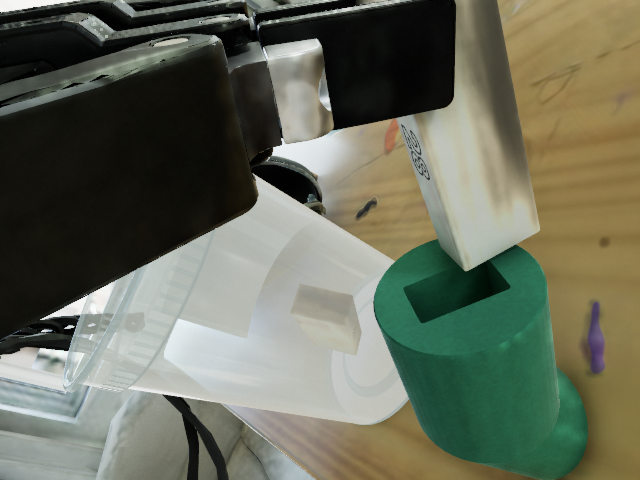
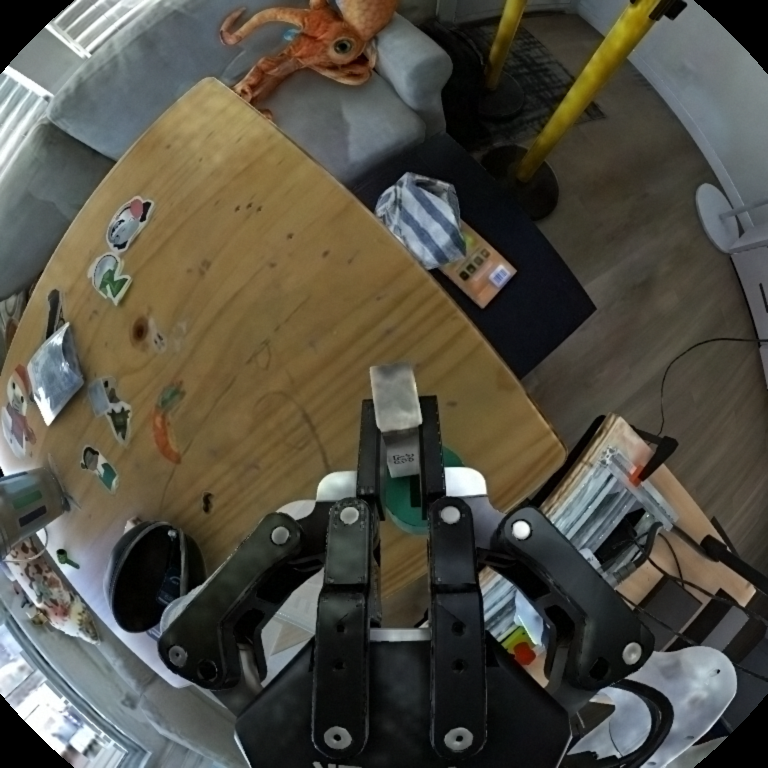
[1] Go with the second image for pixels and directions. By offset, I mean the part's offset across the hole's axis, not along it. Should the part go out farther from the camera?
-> No

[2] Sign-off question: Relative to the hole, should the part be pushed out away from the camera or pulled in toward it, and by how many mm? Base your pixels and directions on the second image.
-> In toward the camera, 15.5 mm

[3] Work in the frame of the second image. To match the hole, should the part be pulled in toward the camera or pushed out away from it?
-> Pulled in

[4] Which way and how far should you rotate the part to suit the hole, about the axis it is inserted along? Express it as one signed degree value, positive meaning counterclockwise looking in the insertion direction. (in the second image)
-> -7°

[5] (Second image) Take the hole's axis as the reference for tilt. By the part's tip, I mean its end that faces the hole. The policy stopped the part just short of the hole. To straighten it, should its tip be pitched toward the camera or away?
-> Its tip should be pitched toward the camera.

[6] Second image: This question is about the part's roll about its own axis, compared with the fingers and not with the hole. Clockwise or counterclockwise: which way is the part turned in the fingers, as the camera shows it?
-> counterclockwise

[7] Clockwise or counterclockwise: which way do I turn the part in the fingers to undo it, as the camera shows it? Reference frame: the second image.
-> clockwise

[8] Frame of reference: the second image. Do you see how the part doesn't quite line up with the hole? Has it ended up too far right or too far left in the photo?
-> It's ended up too far left.
